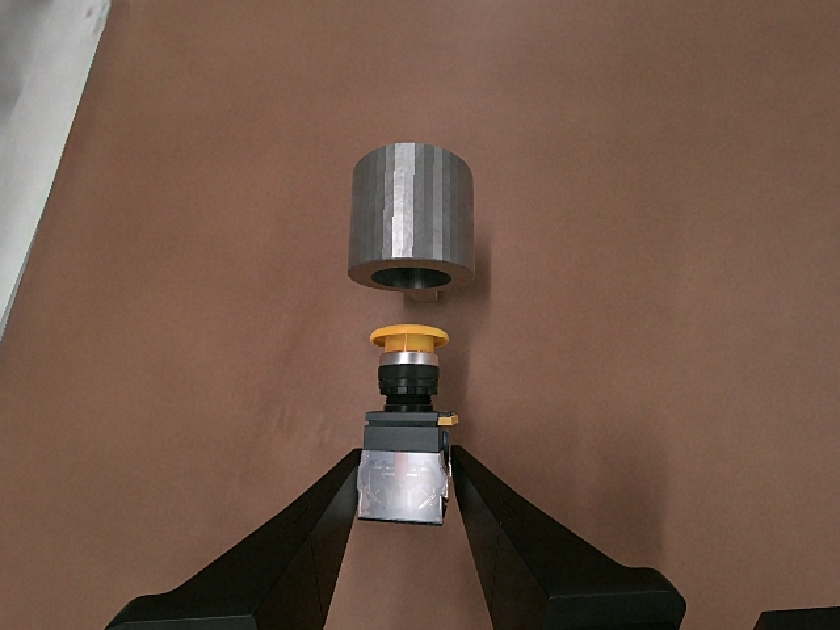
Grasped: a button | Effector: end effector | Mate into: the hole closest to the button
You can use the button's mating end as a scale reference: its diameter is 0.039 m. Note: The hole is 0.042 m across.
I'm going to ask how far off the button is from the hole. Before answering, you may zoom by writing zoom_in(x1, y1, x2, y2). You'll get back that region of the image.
zoom_in(210, 180, 600, 570)
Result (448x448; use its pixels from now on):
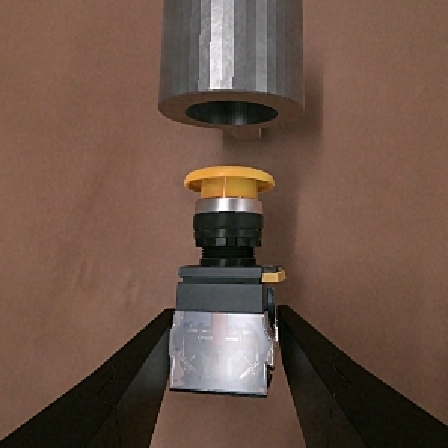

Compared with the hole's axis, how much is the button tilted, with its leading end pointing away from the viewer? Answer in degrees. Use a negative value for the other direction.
+10

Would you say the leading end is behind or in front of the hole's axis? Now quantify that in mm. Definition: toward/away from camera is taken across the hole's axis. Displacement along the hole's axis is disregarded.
Unclear from this view: somewhere between 9 mm in front and 2 mm behind. A closer look or another angle would help.

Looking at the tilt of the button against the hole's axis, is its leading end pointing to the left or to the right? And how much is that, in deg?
0°
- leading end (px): (229, 173)
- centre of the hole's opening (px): (231, 114)
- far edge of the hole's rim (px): (231, 125)
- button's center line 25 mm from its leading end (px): (228, 231)
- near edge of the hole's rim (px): (231, 100)
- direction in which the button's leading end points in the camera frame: [0.00, -0.95, 0.31]
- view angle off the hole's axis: 75°
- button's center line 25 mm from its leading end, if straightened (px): (228, 230)
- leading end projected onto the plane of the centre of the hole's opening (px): (230, 114)
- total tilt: 10°
